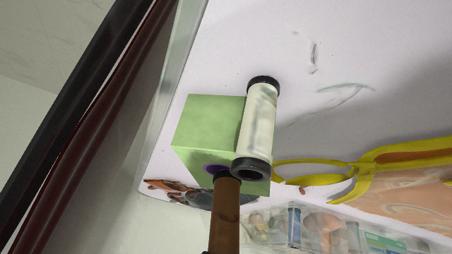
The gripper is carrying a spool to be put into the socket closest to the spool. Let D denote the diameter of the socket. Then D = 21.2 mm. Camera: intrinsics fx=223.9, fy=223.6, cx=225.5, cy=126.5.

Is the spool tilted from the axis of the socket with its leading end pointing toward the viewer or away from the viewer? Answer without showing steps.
away
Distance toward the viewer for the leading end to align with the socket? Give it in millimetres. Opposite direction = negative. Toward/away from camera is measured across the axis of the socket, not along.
-0.7
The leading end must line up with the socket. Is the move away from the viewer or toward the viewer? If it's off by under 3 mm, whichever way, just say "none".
none
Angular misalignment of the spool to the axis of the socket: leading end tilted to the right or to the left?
left
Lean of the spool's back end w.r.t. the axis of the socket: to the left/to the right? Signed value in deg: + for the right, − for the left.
6.1
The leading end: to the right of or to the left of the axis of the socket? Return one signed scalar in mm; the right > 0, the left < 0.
4.5
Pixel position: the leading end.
(227, 176)
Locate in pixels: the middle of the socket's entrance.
(221, 171)
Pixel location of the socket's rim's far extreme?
(220, 176)
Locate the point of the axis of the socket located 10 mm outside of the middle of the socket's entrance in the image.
(218, 186)
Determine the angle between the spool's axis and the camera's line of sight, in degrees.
59.4°
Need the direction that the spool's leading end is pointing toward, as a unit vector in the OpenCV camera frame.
[0.05, -0.73, 0.68]
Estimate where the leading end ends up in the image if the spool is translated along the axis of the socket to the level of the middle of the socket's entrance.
(228, 172)
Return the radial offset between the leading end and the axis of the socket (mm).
4.5 mm
